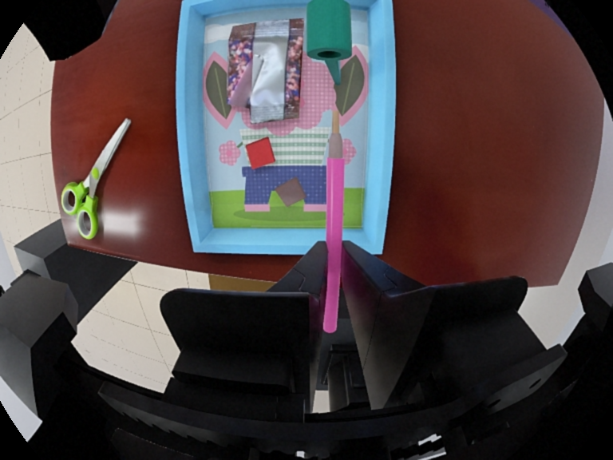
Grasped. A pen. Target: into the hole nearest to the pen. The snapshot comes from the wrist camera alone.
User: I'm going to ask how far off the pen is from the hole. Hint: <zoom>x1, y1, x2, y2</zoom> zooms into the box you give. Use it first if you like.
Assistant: <zoom>220, 0, 410, 190</zoom>
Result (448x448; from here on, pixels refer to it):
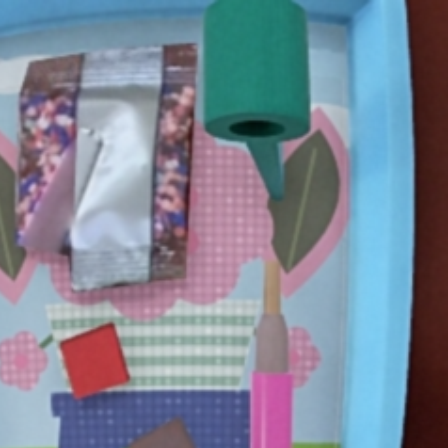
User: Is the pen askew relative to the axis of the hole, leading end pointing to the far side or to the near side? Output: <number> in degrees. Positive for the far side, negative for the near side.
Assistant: 1.4
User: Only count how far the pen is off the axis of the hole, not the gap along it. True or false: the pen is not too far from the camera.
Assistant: False
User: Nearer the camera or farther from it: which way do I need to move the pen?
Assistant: Nearer the camera.
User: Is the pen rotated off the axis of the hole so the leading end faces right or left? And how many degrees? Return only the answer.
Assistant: 0.8° left
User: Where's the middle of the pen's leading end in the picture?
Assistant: [271, 261]
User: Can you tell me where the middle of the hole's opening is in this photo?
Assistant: [257, 129]
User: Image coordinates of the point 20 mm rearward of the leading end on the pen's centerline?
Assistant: [272, 378]
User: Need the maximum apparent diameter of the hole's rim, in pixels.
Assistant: 57
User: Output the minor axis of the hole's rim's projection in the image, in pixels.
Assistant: 17
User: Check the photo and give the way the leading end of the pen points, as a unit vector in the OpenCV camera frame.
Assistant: [-0.01, -0.93, -0.37]
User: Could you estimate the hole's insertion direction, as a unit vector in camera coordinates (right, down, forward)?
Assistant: [0.00, -0.92, -0.39]
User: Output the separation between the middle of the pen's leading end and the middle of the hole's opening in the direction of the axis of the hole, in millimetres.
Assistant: 22.9
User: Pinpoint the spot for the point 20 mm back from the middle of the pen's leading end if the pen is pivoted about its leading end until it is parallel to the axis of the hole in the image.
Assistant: [270, 377]
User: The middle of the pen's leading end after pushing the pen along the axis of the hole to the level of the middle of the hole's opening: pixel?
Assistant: [271, 133]
